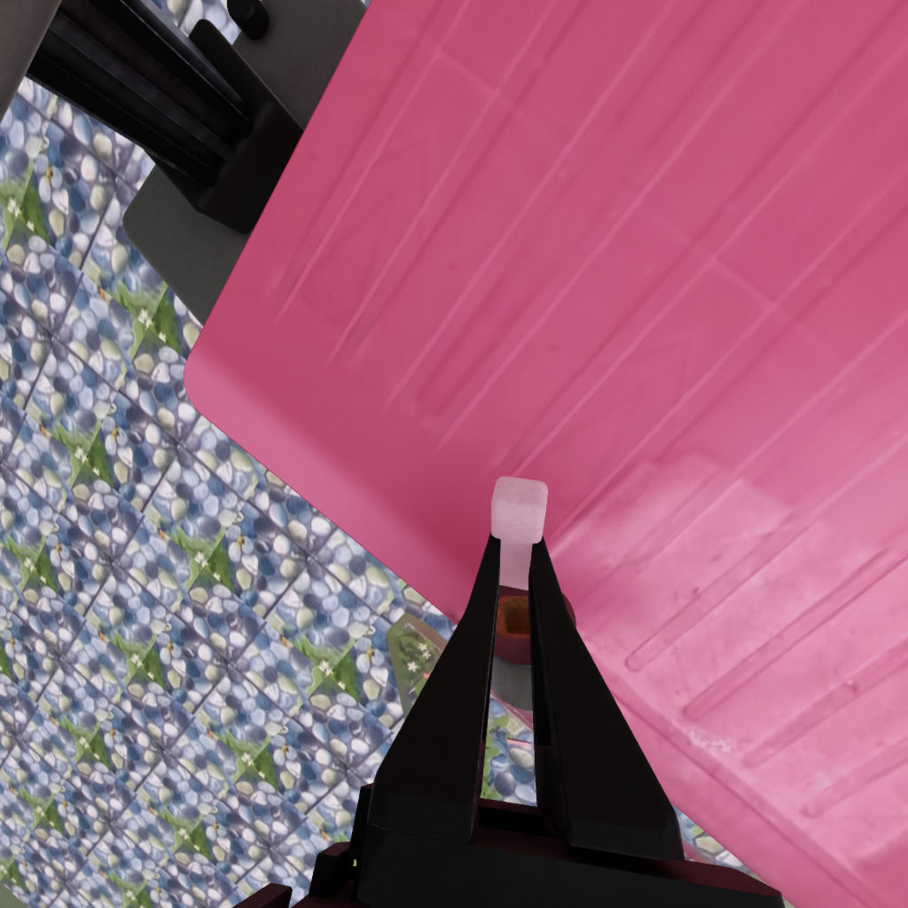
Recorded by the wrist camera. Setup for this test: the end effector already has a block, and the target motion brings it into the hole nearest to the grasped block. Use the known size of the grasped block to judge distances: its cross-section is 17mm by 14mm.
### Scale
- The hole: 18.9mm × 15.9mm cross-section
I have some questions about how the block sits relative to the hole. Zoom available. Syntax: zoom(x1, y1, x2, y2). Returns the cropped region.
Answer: zoom(350, 430, 610, 690)
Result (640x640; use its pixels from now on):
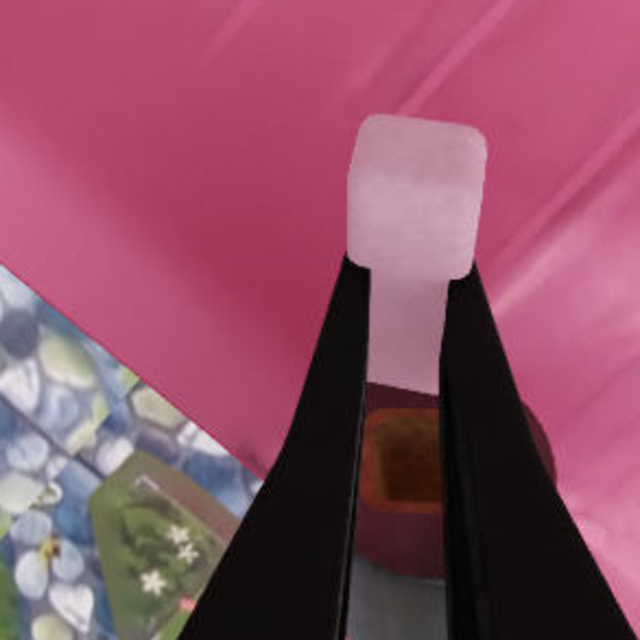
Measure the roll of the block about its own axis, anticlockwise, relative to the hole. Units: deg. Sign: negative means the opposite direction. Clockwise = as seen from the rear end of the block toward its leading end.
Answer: -6.9
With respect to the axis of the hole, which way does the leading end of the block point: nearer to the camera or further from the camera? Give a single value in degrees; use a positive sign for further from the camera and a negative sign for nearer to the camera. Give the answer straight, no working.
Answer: 8.7
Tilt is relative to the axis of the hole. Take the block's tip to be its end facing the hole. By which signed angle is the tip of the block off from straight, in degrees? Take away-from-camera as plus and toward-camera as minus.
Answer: +8.7°
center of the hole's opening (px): [429, 459]
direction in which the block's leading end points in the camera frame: [0.06, 0.74, 0.67]
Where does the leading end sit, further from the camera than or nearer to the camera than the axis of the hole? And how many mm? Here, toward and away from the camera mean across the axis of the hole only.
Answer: 4.7 mm further
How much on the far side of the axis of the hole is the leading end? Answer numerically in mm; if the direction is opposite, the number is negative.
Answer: 4.7
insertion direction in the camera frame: [0.15, 0.83, 0.54]
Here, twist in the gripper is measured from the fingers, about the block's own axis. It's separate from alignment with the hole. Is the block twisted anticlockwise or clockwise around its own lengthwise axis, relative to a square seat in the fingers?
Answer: clockwise
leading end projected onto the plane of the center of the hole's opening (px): [410, 435]
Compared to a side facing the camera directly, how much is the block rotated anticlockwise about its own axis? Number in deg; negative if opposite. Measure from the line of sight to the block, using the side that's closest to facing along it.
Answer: -3.9
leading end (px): [402, 355]
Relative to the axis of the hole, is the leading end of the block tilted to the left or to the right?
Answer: left
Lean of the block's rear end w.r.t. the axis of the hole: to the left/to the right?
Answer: right
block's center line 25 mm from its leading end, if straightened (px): [392, 245]
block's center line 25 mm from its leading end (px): [409, 264]
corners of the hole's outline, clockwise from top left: [376, 416], [484, 420], [489, 506], [372, 499]
